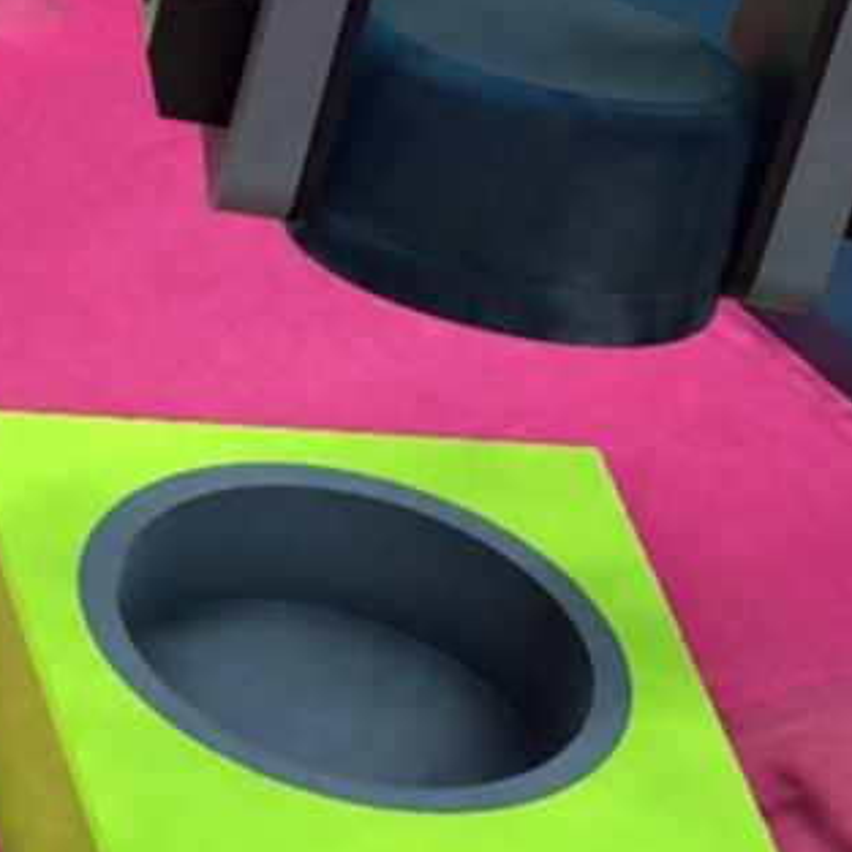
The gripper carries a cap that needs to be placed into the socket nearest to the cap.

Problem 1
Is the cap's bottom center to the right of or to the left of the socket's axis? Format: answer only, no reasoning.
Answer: right
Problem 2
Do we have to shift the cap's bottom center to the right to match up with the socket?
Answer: no
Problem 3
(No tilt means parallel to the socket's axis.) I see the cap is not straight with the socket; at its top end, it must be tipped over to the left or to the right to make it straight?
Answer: It must be tipped to the right.
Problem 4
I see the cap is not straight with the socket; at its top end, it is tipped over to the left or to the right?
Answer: It is tipped to the left.
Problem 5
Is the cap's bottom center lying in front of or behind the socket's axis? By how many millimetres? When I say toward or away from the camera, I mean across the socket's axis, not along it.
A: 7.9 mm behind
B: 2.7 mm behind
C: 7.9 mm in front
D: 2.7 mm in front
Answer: A
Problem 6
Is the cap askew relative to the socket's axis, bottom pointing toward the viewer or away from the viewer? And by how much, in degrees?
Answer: toward, 14 degrees
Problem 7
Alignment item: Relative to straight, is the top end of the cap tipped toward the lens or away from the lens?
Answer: The top end is tipped 14° away from the lens.
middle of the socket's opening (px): (356, 633)
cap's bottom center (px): (495, 268)
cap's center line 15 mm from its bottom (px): (543, 70)
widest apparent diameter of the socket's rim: 492 px
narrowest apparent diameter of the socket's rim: 276 px
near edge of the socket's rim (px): (313, 769)
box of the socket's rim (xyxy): [116, 486, 594, 787]
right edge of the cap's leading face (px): (713, 321)
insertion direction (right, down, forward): [-0.25, 0.81, 0.53]
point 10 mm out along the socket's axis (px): (390, 522)
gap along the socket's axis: 28.1 mm
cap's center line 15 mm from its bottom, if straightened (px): (550, 93)
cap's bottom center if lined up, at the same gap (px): (454, 317)
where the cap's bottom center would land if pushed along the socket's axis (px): (397, 582)
